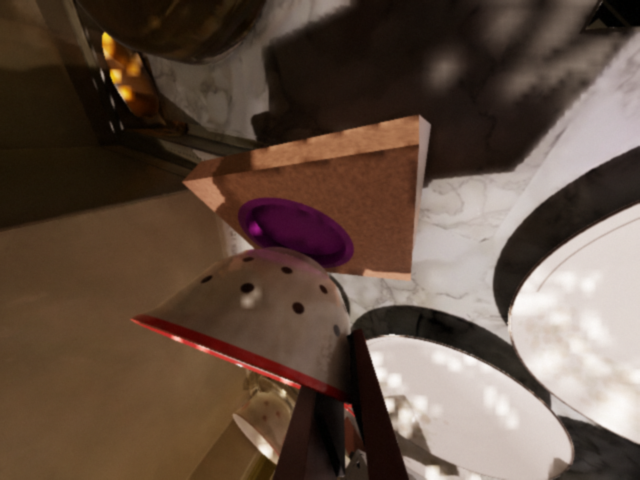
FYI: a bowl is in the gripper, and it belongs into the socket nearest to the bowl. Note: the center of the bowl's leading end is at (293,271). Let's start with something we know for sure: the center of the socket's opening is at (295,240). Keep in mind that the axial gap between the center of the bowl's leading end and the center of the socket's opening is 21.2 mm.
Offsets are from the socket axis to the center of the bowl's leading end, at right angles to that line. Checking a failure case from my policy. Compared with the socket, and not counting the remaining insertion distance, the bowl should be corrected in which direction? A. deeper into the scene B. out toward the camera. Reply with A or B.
B
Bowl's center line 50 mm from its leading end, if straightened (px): (264,349)
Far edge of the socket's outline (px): (289,259)
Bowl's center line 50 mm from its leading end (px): (259,347)
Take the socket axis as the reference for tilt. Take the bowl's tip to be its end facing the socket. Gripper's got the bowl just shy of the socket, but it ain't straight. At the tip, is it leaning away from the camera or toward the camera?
Away
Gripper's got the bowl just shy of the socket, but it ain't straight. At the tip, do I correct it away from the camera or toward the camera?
Toward
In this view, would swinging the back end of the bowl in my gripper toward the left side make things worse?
Yes
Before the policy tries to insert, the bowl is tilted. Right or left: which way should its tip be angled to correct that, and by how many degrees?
Left, 4 degrees
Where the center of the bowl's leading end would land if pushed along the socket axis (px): (302,246)
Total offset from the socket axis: 7.9 mm
